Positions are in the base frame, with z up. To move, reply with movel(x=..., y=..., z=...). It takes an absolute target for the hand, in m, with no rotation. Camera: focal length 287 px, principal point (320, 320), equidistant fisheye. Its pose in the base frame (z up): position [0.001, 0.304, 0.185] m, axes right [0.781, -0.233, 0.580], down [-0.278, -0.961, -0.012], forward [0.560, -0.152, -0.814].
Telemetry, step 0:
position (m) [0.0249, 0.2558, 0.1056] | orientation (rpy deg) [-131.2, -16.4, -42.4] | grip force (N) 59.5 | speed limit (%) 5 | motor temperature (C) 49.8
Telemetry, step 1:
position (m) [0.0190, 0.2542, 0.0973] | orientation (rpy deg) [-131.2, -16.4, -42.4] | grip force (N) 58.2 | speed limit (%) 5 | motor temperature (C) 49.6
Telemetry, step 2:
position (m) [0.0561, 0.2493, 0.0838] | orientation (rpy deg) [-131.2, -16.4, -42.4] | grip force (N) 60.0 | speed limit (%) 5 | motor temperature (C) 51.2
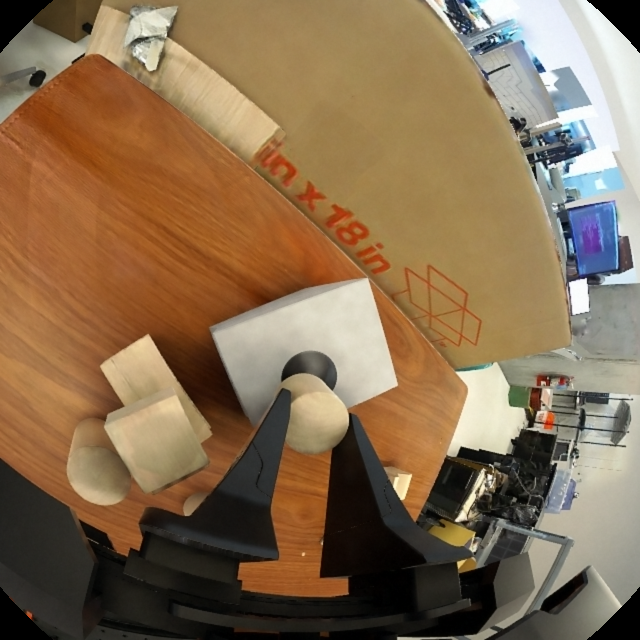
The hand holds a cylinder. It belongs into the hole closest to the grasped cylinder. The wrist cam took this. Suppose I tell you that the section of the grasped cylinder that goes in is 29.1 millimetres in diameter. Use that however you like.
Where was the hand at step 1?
[0.0190, 0.2542, 0.0973]
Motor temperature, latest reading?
51.2 C
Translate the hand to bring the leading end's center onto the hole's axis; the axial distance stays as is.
movel(x=0.0633, y=0.2567, z=0.0868)
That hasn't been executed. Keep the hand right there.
movel(x=0.0561, y=0.2493, z=0.0838)
